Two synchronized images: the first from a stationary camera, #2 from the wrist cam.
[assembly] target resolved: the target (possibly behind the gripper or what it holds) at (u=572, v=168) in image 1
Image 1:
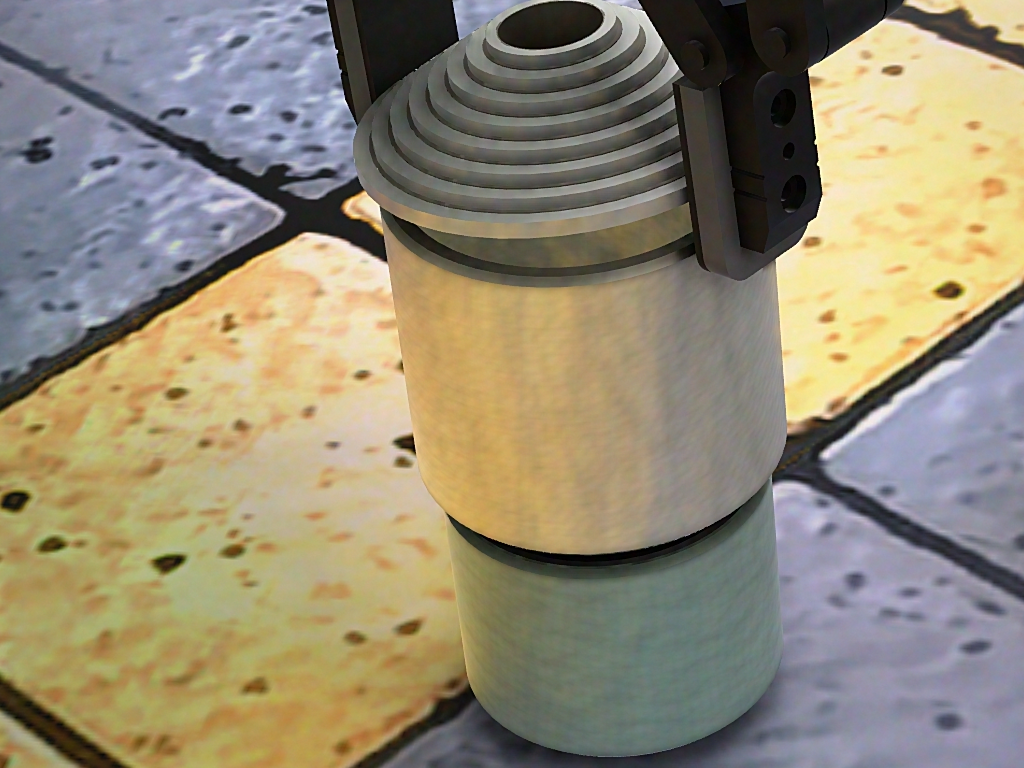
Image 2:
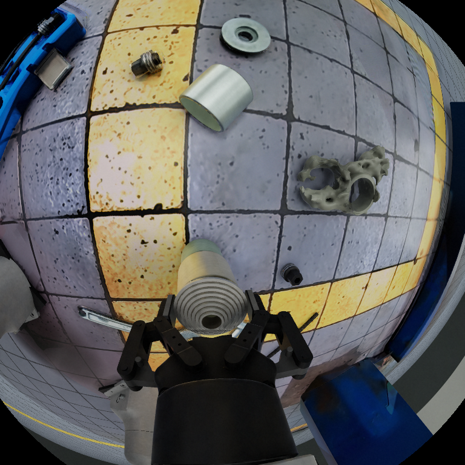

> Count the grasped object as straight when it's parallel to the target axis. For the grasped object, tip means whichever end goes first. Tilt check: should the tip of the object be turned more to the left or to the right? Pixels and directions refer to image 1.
left
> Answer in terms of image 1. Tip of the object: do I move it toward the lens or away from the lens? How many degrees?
Away from the lens, 5°
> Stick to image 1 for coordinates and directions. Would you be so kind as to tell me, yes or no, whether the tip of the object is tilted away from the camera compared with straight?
No
